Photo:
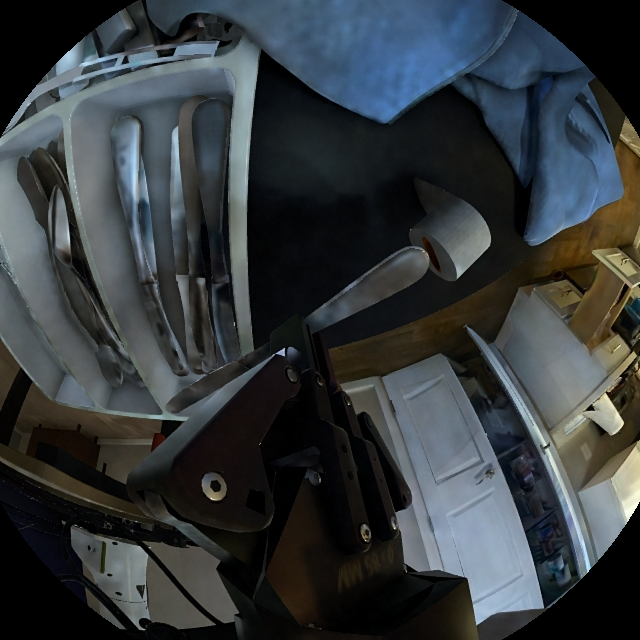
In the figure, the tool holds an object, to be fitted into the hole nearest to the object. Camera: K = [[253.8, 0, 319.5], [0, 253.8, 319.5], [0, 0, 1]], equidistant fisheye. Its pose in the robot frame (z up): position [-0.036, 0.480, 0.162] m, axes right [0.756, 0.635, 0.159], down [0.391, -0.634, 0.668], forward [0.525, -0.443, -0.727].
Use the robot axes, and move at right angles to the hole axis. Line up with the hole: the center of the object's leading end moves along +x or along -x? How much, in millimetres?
12.5 mm +x

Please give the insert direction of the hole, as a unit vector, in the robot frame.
[0.25, 0.94, -0.24]

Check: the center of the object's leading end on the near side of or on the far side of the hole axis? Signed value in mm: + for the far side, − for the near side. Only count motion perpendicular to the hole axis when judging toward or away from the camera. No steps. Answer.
-17.7

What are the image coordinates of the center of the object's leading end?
(427, 254)

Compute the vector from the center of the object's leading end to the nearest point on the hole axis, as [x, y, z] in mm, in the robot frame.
[12.5, -6.2, -11.1]

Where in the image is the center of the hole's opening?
(432, 255)

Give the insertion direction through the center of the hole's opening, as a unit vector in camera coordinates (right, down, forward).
[0.75, -0.65, -0.11]

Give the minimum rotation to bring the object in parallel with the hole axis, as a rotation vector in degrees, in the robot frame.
[-15, 4, 0]

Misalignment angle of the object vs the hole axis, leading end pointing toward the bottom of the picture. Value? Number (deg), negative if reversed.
10.7

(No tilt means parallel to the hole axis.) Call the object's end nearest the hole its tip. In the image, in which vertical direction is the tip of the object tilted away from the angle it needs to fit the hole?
Down

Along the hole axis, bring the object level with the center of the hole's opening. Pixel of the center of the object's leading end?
(439, 243)

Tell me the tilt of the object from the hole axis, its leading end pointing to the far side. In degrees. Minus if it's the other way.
-11.6

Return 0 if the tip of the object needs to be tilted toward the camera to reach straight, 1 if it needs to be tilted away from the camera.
1

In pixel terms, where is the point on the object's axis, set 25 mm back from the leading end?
(383, 281)
